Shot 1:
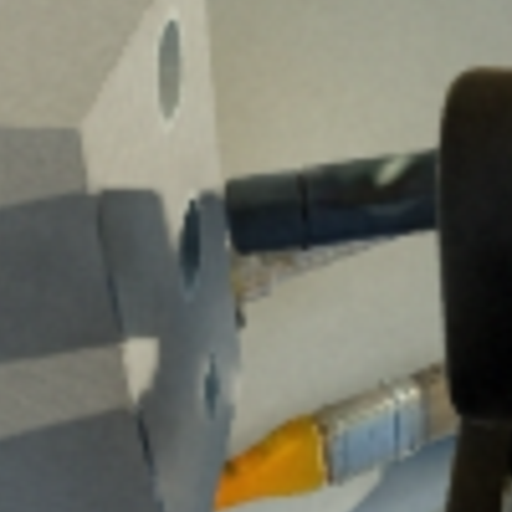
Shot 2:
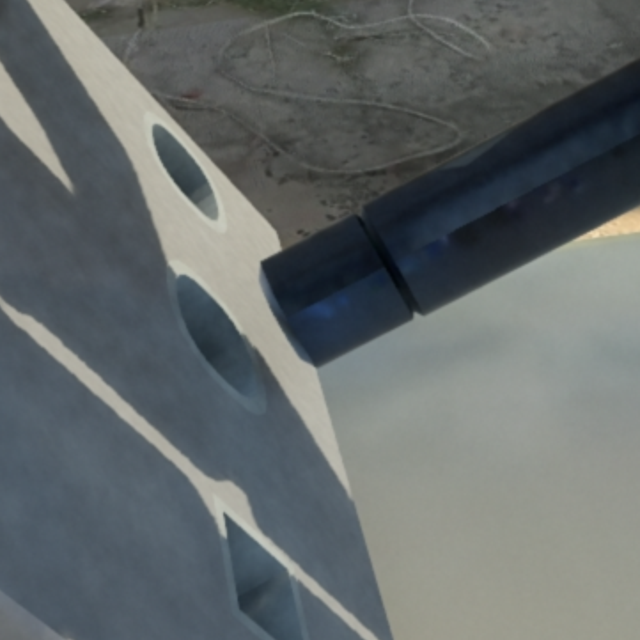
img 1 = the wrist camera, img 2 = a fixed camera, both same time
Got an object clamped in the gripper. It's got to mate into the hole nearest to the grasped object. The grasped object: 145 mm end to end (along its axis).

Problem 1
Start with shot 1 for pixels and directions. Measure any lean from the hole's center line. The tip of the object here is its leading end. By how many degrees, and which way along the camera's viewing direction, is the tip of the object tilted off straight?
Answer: 4.6° toward the camera
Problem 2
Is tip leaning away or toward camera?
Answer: toward
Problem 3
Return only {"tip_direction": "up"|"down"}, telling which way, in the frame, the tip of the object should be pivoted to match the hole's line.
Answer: {"tip_direction": "up"}
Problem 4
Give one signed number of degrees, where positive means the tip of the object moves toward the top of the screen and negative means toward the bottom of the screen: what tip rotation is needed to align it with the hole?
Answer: 10.3
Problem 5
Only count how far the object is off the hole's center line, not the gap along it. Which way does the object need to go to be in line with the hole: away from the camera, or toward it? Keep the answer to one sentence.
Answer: It needs to go toward the camera.
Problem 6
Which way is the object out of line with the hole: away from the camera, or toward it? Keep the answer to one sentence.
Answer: It is out of line away from the camera.
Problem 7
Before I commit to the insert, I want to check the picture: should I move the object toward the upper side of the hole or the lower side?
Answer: Move it toward the lower side in the picture.
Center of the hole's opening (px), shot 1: (190, 245)
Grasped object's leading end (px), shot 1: (227, 218)
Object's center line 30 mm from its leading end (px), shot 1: (430, 190)
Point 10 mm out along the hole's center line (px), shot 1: (258, 248)
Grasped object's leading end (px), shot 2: (279, 319)
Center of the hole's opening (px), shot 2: (216, 335)
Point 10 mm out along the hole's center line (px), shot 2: (303, 280)
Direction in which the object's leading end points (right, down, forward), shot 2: [-0.86, 0.48, 0.14]
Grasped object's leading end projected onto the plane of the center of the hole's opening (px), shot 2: (238, 344)
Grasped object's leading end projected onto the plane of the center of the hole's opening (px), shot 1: (195, 216)
